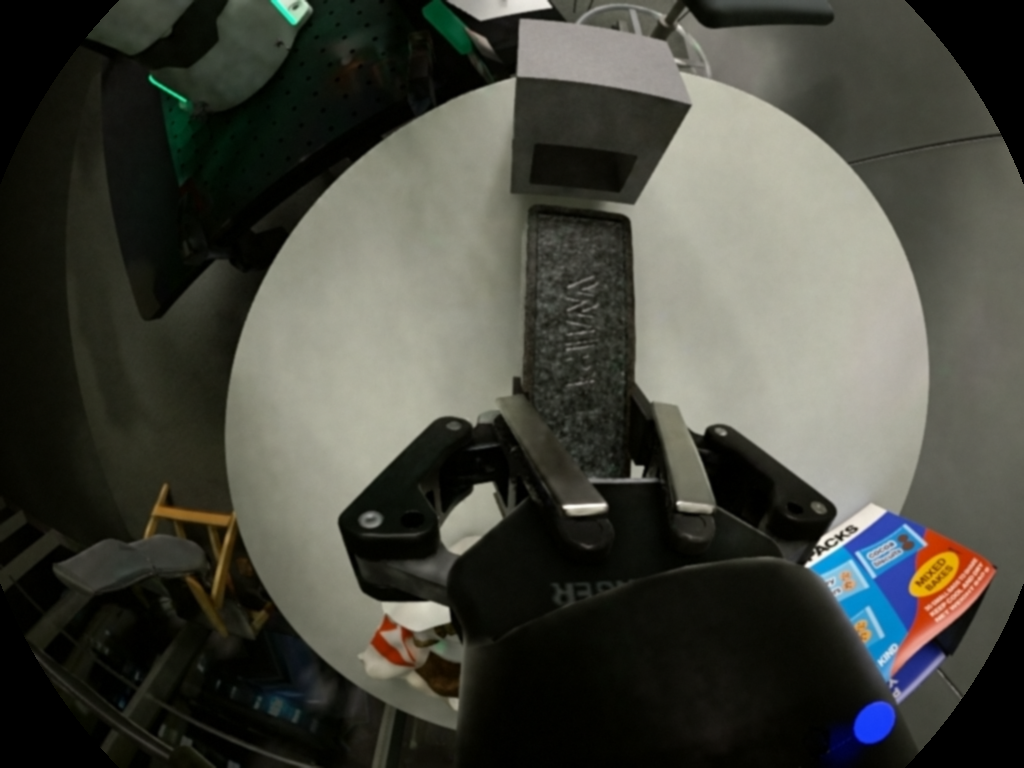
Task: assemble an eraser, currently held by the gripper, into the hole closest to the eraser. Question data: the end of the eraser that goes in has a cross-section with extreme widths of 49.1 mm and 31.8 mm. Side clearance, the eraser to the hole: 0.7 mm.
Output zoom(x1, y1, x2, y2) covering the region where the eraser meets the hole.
zoom(400, 90, 920, 610)
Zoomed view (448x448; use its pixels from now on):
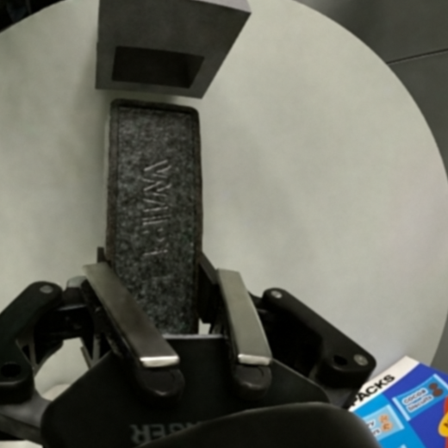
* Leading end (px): (149, 113)
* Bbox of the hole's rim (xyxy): [111, 45, 205, 88]
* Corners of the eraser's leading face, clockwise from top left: (113, 96), (196, 105), (179, 128), (107, 121)
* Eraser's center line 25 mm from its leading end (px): (150, 153)
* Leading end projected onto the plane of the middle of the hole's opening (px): (148, 76)
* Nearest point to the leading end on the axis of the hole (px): (158, 105)
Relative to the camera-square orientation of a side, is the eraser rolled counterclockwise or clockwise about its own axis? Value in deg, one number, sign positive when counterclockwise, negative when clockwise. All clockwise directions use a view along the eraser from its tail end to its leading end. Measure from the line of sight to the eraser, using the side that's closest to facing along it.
-13
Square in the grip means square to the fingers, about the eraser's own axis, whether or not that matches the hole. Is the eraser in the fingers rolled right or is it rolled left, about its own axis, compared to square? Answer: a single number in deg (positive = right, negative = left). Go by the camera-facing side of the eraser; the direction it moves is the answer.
2
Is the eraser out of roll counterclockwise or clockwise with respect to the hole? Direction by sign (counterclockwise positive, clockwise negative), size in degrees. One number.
-1
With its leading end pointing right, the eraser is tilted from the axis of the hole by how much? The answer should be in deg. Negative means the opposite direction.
1
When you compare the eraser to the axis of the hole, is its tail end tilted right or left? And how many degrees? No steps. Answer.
1 deg left
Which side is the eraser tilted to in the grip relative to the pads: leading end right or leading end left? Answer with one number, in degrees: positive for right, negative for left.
0
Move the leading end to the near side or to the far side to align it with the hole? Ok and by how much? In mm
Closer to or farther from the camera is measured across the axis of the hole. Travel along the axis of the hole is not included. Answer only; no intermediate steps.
8.2 mm to the near side
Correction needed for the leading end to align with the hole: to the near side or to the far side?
Near side
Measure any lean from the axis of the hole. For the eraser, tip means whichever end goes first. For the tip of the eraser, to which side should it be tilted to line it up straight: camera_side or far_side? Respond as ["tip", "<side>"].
["tip", "far_side"]
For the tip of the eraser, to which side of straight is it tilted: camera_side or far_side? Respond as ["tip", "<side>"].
["tip", "camera_side"]
